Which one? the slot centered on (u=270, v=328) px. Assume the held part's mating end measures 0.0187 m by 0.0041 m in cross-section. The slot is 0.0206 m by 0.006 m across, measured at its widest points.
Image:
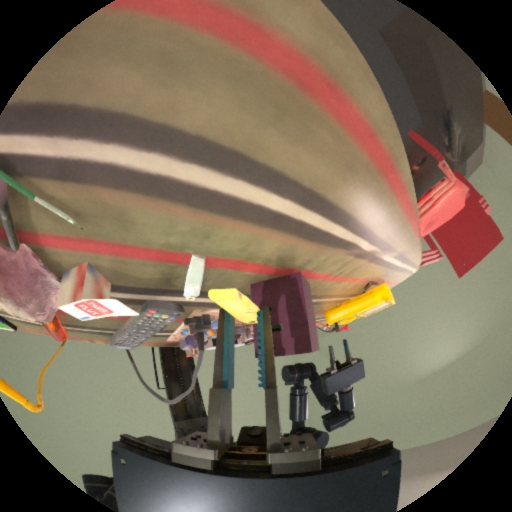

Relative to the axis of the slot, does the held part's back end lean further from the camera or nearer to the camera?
nearer
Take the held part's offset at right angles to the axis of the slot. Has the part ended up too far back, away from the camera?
Yes
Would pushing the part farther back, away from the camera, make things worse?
Yes
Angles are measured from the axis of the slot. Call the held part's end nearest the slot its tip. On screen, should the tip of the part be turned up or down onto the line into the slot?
up
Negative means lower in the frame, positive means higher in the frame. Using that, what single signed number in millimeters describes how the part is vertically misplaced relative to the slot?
+3.8 mm
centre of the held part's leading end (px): (255, 321)
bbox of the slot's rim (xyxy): [260, 324, 281, 333]
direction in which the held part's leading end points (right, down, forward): [0.15, 0.44, 0.88]
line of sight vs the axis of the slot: 22°
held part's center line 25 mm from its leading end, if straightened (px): (240, 317)
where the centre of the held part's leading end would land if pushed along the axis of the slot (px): (264, 323)
